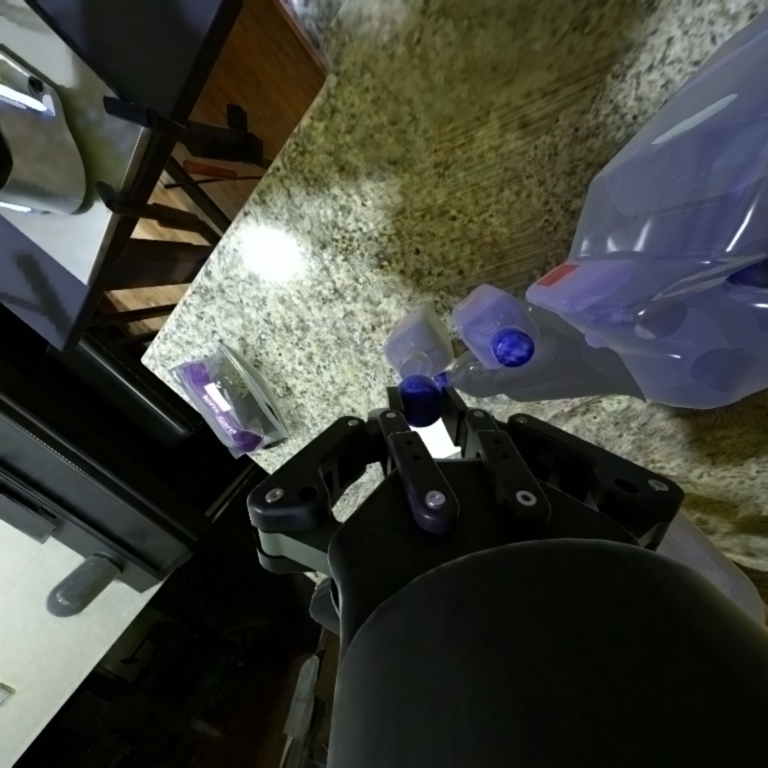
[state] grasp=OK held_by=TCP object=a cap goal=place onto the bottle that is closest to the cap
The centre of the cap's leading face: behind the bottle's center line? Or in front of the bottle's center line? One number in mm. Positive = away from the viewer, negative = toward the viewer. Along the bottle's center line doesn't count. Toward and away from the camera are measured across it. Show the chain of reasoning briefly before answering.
Leading end at (417,395), bottle at (414,372)
Gap along the axis ≈ 57.9 mm
Pushed straight on, it lands at (420,365)
Its miss has a component of 8.2 px toward the viewer
Scale that way ≈ 1.05 px/mm
Offset = 8.2 / 1.05 = 7.8 mm
Final answer: -7.8
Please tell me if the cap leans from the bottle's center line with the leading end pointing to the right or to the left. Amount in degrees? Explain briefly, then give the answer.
Leading end at (417,395)
10 mm back along its center line: (419,402)
If it were straight, that would be at (416,402)
The difference has a component of 2.9 px to the right
At about 1.57 px/mm, that's 2.9 / 1.57 = 1.8 mm
Its tail end leans asin(1.8 / 10) = 10° that way, so its leading end points to the left
Final answer: left, 10 degrees
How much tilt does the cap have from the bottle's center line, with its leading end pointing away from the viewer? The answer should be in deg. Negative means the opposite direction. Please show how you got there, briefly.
Leading end at (417,395)
10 mm back along its center line: (419,402)
If it were straight, that would be at (416,402)
The difference has a component of 0.7 px toward the viewer
At about 1.36 px/mm, that's 0.7 / 1.36 = 0.5 mm
Its tail end leans asin(0.5 / 10) = 3° that way, so its leading end points away from the viewer
Final answer: 3
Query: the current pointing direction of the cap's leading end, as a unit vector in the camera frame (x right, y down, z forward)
[-0.03, -0.39, 0.92]
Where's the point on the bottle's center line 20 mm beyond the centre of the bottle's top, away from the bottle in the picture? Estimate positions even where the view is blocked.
(413,382)
